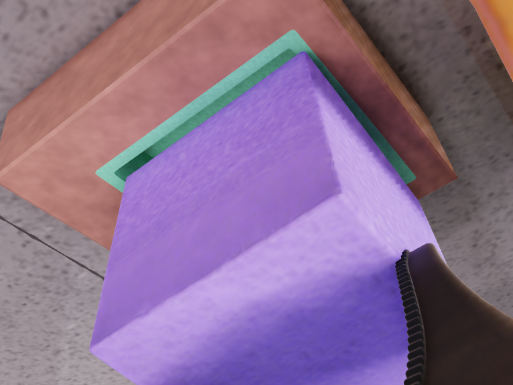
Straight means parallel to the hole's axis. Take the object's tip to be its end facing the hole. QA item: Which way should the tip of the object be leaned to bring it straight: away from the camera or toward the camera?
The tip should be leaned 11° toward the camera.
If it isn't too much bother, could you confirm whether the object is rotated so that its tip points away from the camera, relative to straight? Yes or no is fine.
Yes
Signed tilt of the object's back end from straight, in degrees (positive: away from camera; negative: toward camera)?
-11°
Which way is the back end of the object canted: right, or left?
It's canted left.
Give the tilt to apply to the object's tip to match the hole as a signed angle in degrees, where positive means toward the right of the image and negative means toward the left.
-2°
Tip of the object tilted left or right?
Right
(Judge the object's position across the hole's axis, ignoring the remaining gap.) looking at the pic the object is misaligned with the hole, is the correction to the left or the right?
to the left
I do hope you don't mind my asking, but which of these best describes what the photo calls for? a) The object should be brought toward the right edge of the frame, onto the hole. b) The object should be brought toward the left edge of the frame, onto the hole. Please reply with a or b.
b
